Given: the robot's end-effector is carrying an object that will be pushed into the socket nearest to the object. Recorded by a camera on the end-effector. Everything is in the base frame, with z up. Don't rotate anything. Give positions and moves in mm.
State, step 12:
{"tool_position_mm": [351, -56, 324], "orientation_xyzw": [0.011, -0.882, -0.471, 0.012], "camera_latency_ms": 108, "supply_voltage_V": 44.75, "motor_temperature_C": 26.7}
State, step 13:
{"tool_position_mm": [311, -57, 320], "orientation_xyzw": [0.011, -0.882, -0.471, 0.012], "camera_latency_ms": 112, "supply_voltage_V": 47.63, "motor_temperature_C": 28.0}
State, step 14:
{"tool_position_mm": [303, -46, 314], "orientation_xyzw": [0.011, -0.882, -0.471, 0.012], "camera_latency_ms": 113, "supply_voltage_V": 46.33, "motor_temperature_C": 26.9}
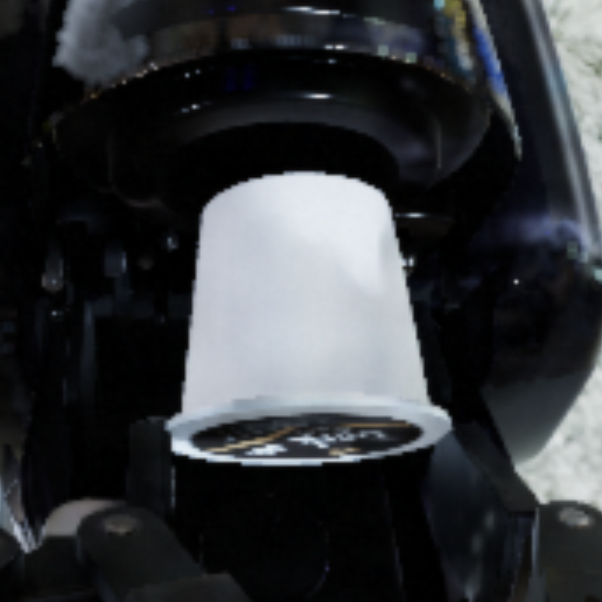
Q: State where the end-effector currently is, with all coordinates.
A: [303, -46, 314]
